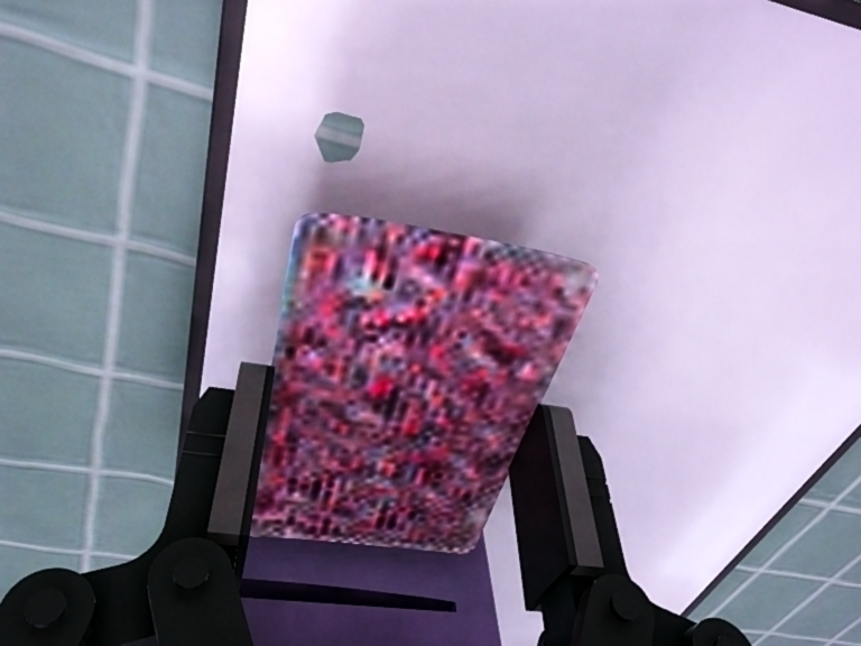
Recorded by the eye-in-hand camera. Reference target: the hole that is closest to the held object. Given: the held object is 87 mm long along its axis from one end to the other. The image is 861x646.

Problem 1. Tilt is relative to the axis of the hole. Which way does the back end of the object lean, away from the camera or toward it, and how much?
Away from the camera, 4 degrees.
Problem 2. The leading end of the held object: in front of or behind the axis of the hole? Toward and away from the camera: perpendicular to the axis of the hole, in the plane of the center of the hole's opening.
behind
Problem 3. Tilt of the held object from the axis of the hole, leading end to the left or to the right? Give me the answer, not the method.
right
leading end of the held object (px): (361, 543)
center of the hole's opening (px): (343, 595)
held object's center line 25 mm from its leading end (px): (383, 473)
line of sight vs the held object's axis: 39°
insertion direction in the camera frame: [-0.26, 0.76, 0.59]
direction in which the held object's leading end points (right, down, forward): [-0.25, 0.81, 0.54]
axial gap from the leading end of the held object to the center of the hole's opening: 18.7 mm
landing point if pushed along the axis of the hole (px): (347, 584)
